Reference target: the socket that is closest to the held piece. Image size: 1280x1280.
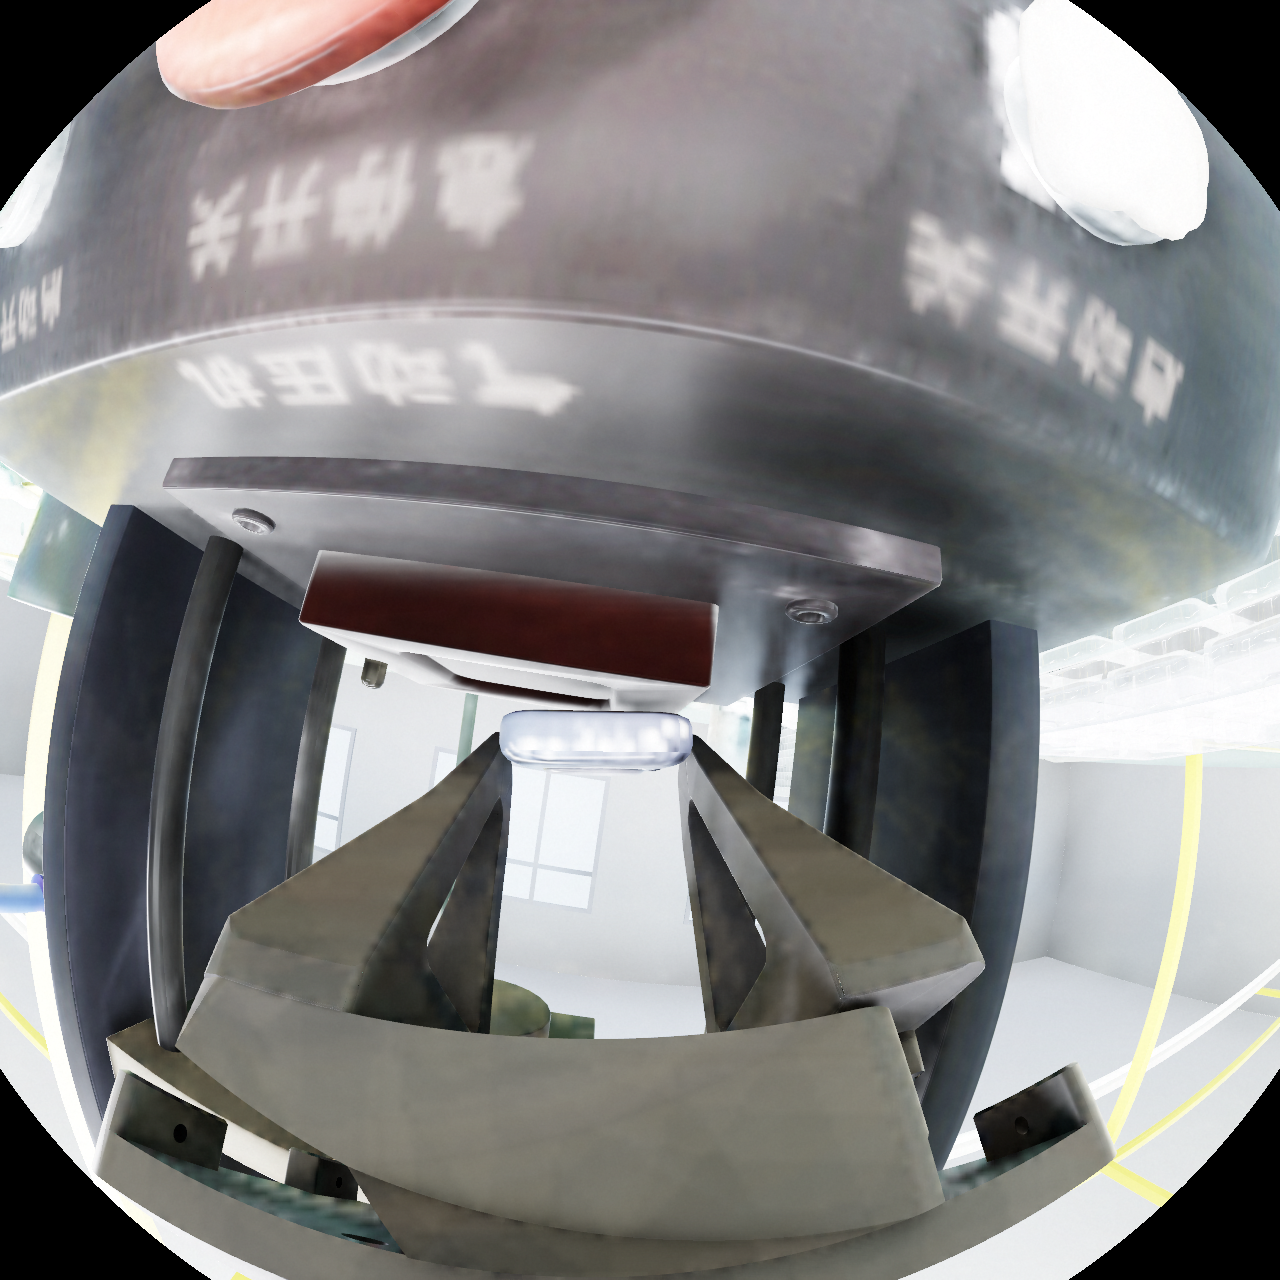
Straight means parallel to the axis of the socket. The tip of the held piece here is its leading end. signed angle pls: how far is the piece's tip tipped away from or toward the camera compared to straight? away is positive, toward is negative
+3°

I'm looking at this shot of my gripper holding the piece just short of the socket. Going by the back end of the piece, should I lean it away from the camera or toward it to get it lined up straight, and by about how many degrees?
Away from the camera, 3°
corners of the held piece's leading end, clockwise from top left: [495, 706], [699, 710], [662, 734], [520, 731]

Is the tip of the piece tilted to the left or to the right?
The tip is tilted to the left.

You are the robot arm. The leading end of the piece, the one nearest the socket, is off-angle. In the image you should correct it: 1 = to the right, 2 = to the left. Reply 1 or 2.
1
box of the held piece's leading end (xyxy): [495, 706, 699, 734]

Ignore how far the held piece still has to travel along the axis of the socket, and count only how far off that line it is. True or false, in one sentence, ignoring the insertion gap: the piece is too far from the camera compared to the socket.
False, it is not too far from the camera.

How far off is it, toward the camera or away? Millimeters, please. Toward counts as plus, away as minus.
+8.2 mm
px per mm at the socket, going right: 4.1
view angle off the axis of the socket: 83 deg

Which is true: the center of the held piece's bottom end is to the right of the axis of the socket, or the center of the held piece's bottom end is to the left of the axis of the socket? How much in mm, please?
right, 19.1 mm
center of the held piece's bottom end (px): [594, 723]
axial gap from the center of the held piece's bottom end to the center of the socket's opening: 6.3 mm
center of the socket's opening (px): [517, 686]
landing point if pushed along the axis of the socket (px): [598, 696]
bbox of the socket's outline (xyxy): [386, 647, 617, 713]
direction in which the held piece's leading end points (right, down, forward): [0.00, -0.96, 0.28]
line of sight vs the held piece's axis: 83 deg
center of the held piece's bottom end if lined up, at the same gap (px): [513, 712]
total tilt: 8 deg
